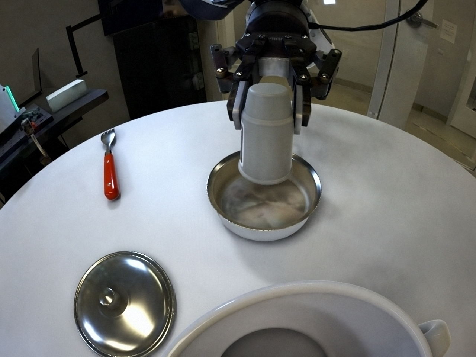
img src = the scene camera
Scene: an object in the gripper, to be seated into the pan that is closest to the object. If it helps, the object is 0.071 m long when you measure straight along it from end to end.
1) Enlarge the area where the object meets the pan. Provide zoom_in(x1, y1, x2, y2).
zoom_in(140, 50, 360, 270)
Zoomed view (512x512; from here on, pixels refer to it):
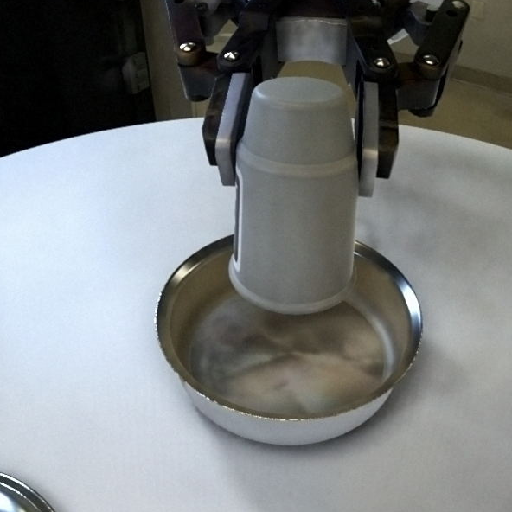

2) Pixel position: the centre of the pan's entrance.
[289, 305]

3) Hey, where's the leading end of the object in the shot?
[292, 274]

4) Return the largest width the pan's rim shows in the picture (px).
259 px

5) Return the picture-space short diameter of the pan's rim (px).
187 px

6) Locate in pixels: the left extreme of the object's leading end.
[230, 270]

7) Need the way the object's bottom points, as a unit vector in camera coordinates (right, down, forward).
[0.03, 0.74, 0.67]

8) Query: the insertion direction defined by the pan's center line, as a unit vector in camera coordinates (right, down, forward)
[0.06, 0.72, 0.69]

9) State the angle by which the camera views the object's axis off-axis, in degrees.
51 deg

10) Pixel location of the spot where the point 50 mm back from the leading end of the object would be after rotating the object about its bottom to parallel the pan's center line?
[295, 151]

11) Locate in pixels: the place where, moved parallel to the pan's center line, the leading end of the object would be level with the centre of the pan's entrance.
[291, 290]

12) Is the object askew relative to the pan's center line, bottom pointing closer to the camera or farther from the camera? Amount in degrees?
Closer, 2 deg

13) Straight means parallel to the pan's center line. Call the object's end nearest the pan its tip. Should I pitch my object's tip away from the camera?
Yes.

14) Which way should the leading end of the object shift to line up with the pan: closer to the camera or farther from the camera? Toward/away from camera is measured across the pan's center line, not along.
Closer

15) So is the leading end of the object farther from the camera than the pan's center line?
Yes
